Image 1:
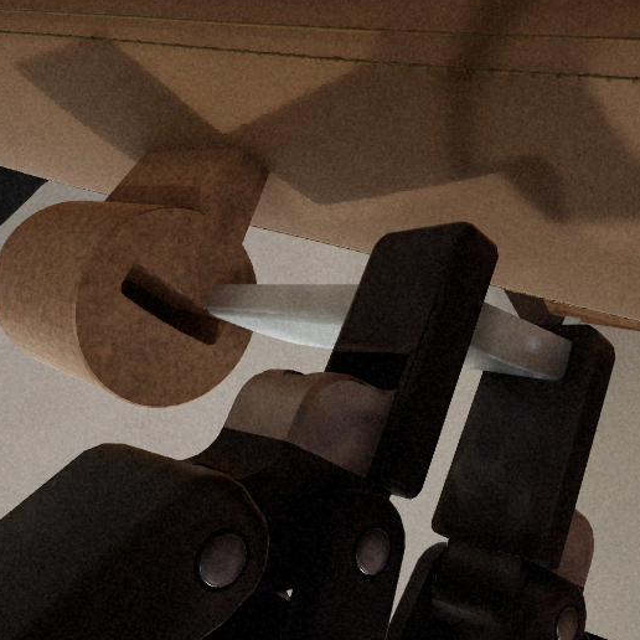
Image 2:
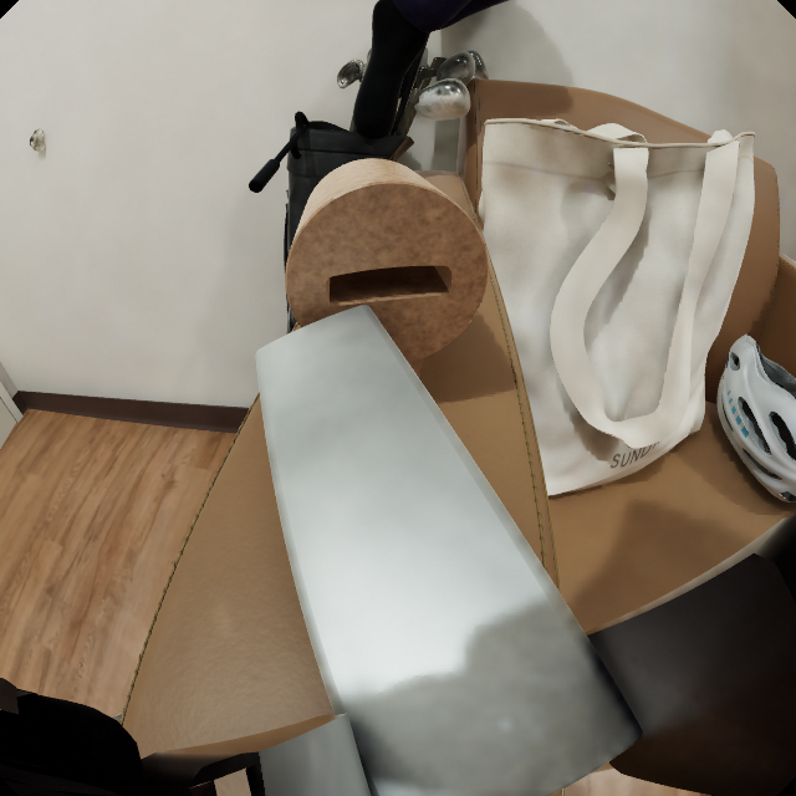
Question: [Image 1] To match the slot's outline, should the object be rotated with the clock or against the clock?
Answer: with

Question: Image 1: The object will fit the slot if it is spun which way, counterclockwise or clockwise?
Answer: clockwise

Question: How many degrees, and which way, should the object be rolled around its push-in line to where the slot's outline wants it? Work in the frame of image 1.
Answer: 10° clockwise.

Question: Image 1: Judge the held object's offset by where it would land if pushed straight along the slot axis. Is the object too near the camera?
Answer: No

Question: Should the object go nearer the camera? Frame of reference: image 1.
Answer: Yes

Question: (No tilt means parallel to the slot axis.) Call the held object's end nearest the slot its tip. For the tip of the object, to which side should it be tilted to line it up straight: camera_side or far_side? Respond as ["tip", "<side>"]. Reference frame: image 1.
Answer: ["tip", "camera_side"]

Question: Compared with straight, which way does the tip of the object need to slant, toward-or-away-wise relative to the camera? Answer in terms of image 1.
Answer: Toward the camera

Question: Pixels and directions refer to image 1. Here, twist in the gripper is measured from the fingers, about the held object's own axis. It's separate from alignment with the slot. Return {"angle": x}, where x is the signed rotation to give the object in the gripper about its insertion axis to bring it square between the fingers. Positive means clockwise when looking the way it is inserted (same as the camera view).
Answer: {"angle": 10}

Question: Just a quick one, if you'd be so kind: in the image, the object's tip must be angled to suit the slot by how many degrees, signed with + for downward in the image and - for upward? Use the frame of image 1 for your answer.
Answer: -3°
